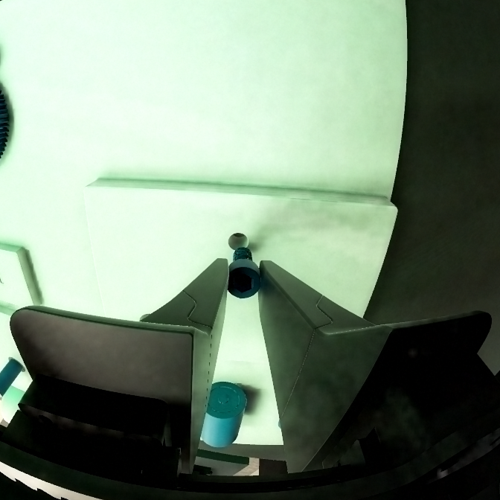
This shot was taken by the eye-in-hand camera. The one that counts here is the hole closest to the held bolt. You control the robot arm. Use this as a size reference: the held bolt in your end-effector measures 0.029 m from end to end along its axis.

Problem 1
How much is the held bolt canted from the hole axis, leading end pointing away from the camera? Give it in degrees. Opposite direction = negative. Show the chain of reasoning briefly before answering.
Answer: Leading end at (242, 255)
20 mm back along its center line: (242, 274)
If it were straight, that would be at (241, 281)
The difference has a component of 6.5 px toward the camera
At about 2.14 px/mm, that's 6.5 / 2.14 = 3.0 mm
Its rear end leans asin(3.0 / 20) = 9° that way, so its leading end points away from the camera
Answer: 9

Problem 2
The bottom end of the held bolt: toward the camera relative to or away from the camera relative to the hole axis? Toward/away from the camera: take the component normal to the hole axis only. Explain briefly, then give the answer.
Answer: Leading end at (242, 255), hole at (238, 242)
Gap along the axis ≈ 4.1 mm
Pushed straight in, it lands at (242, 250)
Its miss has a component of 8.4 px away from the camera
Scale that way ≈ 1.93 px/mm
Offset = 8.4 / 1.93 = 4.4 mm
Answer: Away

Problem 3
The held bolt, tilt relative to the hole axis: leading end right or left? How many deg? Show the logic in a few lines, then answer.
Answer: Leading end at (242, 255)
20 mm back along its center line: (242, 274)
If it were straight, that would be at (241, 281)
The difference has a component of 0.5 px right
At about 2.6 px/mm, that's 0.5 / 2.6 = 0.2 mm
Its rear end leans asin(0.2 / 20) = 1° that way, so its leading end points left
Answer: Left, 1°

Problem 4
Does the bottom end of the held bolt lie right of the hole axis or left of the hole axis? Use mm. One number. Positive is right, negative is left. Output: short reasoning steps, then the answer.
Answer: Leading end at (242, 255), hole at (238, 242)
Gap along the axis ≈ 4.1 mm
Pushed straight in, it lands at (242, 250)
Its miss has a component of 4.6 px right
Scale that way ≈ 2.19 px/mm
Offset = 4.6 / 2.19 = 2.1 mm
Answer: 2.1
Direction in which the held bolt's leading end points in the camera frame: [0.14, -0.23, 0.96]
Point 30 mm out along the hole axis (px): (236, 280)
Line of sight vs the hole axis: 28°
